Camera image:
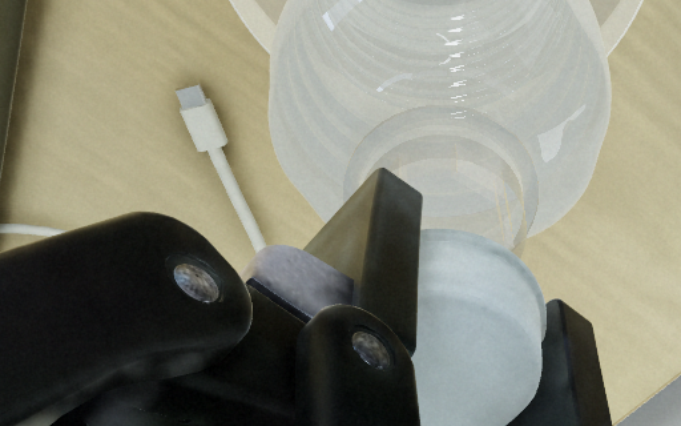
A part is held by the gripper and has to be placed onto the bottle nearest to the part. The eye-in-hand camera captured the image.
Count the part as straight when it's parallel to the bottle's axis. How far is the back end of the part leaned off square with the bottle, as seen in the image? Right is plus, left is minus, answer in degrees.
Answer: -2°
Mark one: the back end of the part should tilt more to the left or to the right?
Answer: right
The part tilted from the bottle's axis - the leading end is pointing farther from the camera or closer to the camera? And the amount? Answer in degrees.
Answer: 1° closer
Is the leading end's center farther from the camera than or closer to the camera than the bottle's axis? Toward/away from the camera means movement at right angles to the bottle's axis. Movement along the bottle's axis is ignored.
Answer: Farther
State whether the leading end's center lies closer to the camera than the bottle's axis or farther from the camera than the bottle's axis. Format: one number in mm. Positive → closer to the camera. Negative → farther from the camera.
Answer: -3
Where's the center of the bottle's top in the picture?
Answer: (441, 235)
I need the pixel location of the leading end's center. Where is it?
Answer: (440, 317)
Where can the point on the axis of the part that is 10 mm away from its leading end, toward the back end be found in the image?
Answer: (438, 363)
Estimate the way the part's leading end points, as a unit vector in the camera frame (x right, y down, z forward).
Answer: [0.01, -0.58, 0.82]
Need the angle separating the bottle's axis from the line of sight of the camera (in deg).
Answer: 32
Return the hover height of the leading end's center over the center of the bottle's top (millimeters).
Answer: 16
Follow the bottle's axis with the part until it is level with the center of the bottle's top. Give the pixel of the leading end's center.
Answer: (439, 253)
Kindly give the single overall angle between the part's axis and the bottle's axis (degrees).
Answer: 2
